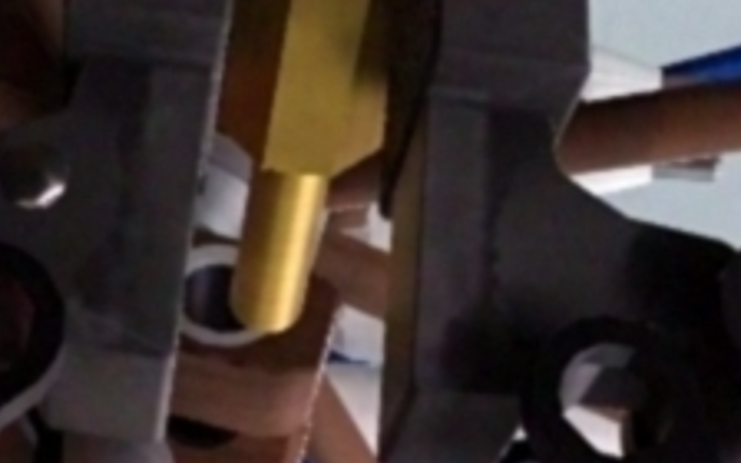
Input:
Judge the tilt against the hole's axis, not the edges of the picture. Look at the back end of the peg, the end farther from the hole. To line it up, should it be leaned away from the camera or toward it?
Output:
Away
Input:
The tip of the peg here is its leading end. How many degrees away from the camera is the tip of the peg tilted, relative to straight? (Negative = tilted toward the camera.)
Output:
1.6°
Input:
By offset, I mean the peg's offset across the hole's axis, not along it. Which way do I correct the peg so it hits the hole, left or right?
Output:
left
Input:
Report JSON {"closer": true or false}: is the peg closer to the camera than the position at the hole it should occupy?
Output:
{"closer": true}
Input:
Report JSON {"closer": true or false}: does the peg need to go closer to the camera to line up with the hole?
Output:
{"closer": false}
